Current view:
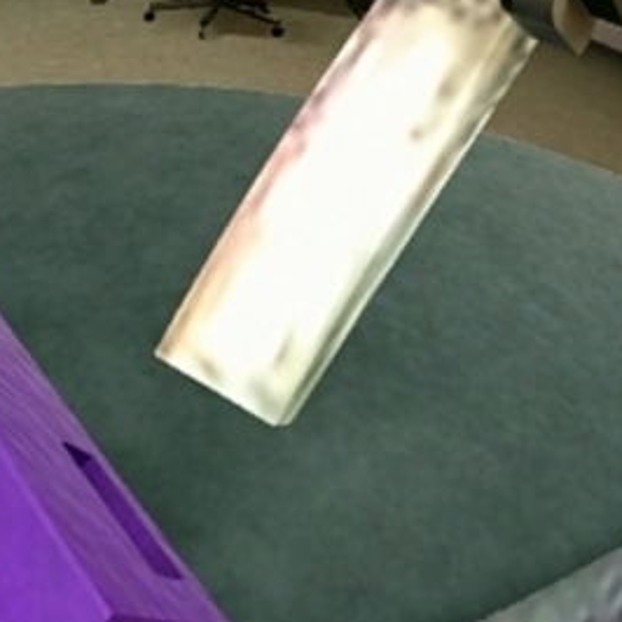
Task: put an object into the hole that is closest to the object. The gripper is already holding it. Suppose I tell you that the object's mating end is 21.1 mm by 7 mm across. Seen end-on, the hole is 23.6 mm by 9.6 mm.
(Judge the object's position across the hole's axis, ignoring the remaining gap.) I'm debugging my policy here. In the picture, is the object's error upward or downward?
Upward

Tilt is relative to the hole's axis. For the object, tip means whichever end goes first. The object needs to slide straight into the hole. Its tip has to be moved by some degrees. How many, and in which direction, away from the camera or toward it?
5 degrees, toward the camera.

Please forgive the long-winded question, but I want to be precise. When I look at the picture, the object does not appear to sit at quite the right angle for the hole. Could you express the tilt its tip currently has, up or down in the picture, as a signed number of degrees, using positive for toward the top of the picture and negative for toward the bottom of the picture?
-18°

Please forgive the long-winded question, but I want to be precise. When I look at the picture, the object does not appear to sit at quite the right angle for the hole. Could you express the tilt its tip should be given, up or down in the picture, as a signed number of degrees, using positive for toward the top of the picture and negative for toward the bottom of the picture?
+18°
